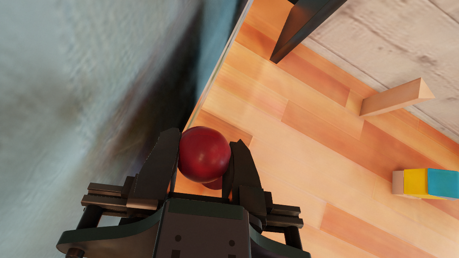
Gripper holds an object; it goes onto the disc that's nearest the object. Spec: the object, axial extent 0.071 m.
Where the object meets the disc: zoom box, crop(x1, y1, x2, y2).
crop(110, 58, 310, 258)
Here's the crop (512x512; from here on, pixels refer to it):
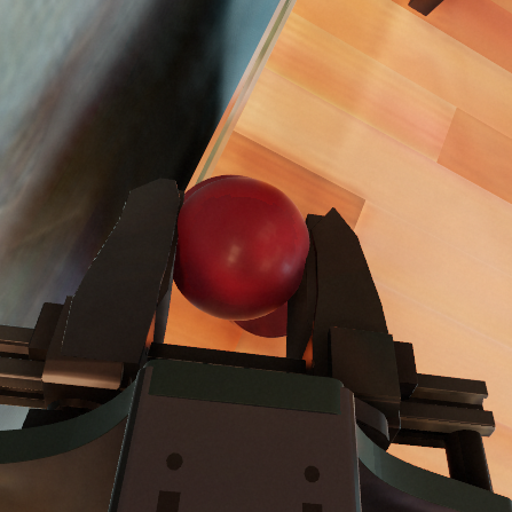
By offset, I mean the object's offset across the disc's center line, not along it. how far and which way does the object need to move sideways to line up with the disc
23.5 mm right
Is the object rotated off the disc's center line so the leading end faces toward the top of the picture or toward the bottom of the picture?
up
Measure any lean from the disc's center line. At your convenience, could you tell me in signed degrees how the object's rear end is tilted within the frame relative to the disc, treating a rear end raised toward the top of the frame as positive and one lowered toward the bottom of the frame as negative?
-9°
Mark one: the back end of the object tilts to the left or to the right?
left
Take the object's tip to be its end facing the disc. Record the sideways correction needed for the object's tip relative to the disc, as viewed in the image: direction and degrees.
Left, 10°
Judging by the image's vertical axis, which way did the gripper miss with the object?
Up
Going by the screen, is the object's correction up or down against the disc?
The correction is down on the screen.
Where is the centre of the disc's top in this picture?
(273, 280)
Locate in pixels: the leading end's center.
(230, 239)
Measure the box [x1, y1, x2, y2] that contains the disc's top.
[218, 224, 326, 337]
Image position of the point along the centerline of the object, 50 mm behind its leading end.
(239, 247)
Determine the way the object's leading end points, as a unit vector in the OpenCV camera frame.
[-0.15, 0.05, 0.99]
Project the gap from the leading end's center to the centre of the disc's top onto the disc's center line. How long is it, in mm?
34.6 mm
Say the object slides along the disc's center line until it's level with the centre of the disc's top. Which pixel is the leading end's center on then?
(209, 251)
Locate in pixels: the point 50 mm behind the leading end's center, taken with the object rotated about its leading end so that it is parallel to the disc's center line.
(278, 214)
